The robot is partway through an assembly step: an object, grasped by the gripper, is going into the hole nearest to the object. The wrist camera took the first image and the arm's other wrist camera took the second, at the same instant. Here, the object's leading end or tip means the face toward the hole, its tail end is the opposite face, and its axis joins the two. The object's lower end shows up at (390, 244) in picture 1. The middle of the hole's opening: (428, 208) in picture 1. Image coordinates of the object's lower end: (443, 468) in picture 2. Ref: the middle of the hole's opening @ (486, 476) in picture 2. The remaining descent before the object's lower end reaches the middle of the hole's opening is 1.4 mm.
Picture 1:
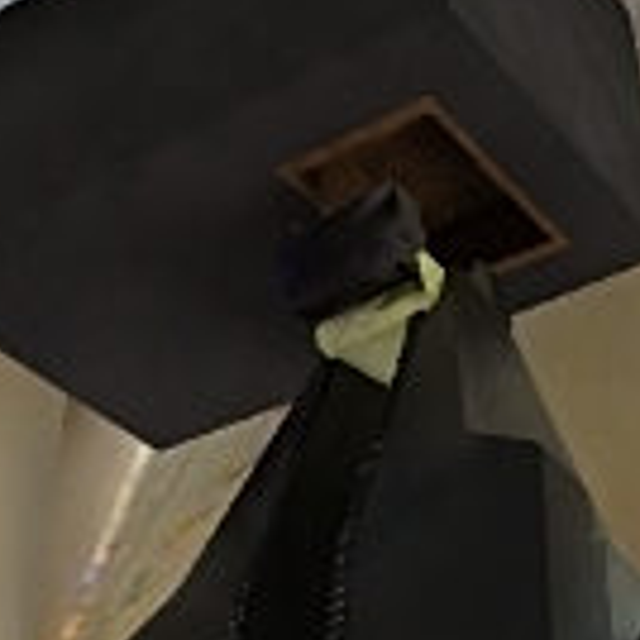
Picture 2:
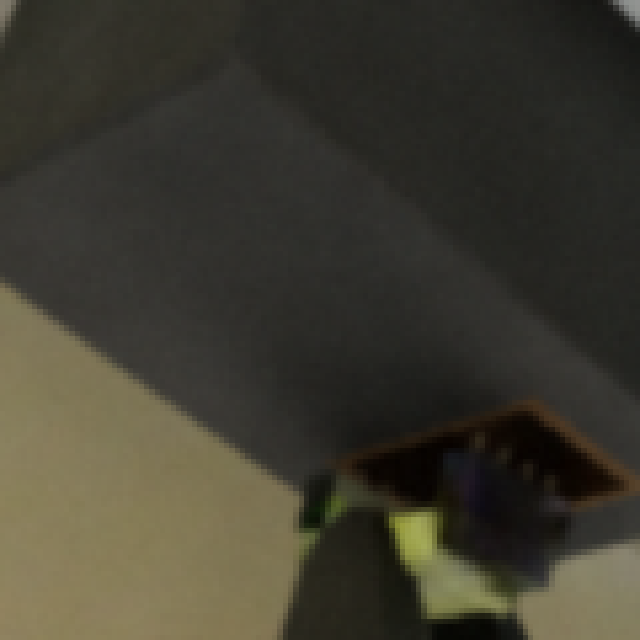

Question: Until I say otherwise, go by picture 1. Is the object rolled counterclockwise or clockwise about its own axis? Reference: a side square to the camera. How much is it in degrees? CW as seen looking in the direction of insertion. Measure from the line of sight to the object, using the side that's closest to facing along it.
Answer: Counterclockwise, 25°
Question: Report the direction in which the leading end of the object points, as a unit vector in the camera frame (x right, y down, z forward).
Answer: [-0.16, -0.75, 0.64]
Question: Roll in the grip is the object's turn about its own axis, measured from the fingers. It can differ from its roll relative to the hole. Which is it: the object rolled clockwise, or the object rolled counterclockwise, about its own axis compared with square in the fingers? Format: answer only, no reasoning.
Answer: Clockwise
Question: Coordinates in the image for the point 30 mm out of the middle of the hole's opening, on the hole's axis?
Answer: (442, 568)
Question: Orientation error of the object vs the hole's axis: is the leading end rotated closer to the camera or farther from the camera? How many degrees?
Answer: Closer, 1°
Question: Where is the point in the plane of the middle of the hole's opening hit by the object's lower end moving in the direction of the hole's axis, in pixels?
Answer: (389, 230)
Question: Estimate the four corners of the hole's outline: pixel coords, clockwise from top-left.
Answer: (296, 175), (429, 112), (553, 239), (428, 291)
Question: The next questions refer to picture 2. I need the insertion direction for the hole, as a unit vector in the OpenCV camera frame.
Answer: [0.22, -0.64, 0.73]
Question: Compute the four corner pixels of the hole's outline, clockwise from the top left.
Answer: (347, 464), (526, 409), (629, 487), (450, 535)
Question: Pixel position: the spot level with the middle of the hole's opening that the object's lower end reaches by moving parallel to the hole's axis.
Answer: (447, 452)
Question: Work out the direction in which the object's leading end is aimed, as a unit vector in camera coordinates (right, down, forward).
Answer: [0.21, -0.74, 0.64]
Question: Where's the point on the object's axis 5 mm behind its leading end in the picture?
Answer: (429, 531)
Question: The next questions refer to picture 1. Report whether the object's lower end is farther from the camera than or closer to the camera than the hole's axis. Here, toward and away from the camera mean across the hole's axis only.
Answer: Farther
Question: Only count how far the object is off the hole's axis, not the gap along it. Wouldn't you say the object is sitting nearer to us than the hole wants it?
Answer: No
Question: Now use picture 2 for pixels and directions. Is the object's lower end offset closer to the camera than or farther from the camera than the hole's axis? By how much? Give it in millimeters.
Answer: Closer, 2.3 mm
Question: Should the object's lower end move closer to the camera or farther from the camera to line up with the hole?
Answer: Farther
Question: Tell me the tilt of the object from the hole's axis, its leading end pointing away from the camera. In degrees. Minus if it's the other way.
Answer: -8
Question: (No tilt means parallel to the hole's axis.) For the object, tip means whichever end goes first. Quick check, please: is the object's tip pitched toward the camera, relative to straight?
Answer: Yes
